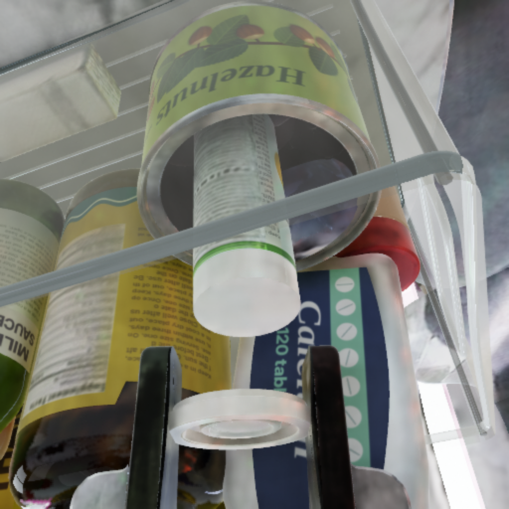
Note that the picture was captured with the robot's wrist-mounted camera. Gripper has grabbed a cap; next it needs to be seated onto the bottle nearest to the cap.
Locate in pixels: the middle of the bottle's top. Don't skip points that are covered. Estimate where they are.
x=247, y=309

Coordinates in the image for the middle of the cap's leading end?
x=240, y=408

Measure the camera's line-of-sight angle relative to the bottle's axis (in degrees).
56°

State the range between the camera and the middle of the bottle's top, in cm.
14.3 cm

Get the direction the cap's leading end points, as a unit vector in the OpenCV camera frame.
[-0.04, -0.85, 0.52]

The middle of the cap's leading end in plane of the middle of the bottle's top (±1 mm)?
No

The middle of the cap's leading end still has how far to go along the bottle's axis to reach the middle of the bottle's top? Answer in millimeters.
28 mm

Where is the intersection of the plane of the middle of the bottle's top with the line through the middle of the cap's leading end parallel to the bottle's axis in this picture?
x=235, y=309

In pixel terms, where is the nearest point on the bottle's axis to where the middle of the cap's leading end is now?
x=253, y=409

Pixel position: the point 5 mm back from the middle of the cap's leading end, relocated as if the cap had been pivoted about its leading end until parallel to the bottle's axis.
x=241, y=429

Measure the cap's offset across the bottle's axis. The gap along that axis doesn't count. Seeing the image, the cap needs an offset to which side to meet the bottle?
The right

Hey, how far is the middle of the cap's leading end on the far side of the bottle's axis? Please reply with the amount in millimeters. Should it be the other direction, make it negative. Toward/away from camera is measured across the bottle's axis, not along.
-1

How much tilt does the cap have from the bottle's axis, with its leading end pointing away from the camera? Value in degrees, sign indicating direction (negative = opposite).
-8

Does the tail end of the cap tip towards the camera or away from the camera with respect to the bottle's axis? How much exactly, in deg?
Away, 8°

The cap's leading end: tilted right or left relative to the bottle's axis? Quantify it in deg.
Right, 1°

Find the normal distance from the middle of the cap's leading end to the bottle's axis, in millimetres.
3 mm
